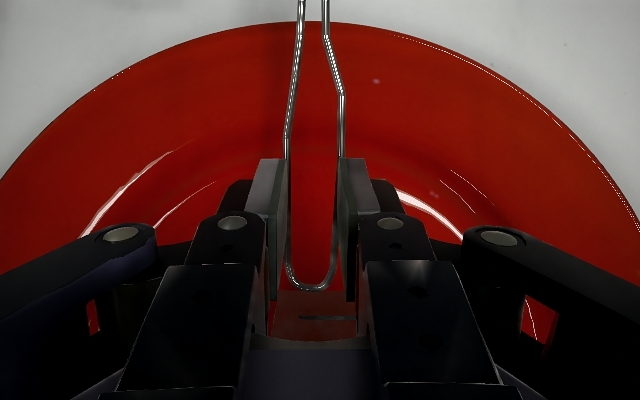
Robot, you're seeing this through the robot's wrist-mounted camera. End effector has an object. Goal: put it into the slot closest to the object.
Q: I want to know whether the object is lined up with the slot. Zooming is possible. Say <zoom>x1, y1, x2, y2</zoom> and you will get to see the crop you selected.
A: <zoom>180, 130, 450, 400</zoom>
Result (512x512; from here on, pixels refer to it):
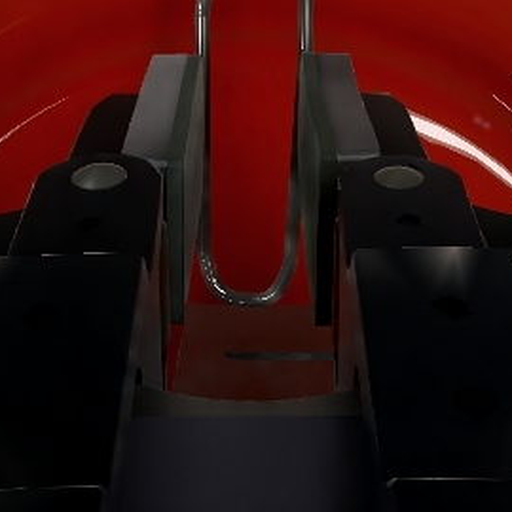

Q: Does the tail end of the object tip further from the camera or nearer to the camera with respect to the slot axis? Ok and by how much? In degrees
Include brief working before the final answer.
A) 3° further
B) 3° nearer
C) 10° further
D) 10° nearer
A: If it were straight, the object would be seen about 74° from end-on
It's seen about 64° from end-on
Its tail end leans 74 - 64 = 10° nearer to the camera, so its leading end points further from the camera
Answer: D

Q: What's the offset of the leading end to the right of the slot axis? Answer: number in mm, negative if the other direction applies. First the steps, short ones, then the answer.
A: Leading end at (244, 306), slot at (282, 356)
Gap along the axis ≈ 5.2 mm
Pushed straight in, it lands at (243, 339)
Its miss has a component of 39.4 px to the left
Scale that way ≈ 6.68 px/mm
Offset = 39.4 / 6.68 = 5.9 mm
Answer: -5.9

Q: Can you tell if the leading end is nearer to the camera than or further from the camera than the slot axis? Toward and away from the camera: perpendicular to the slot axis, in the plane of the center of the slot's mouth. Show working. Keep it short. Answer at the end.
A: Leading end at (244, 306), slot at (282, 356)
Gap along the axis ≈ 5.2 mm
Pushed straight in, it lands at (243, 339)
Its miss has a component of 16.0 px further from the camera
Scale that way ≈ 2.11 px/mm
Offset = 16.0 / 2.11 = 7.6 mm
Answer: further

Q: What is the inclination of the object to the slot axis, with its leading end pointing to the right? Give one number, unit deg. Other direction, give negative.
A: 0

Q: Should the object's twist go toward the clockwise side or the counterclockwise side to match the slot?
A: counterclockwise

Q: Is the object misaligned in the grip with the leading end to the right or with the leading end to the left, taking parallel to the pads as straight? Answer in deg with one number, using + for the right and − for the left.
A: -1

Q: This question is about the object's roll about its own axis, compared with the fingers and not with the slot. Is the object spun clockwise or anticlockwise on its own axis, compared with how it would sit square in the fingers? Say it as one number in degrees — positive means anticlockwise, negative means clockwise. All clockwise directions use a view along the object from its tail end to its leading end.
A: -15

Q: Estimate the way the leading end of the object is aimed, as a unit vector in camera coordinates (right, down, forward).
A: [-0.03, 0.96, 0.26]

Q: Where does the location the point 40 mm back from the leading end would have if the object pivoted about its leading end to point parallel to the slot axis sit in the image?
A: (250, 43)
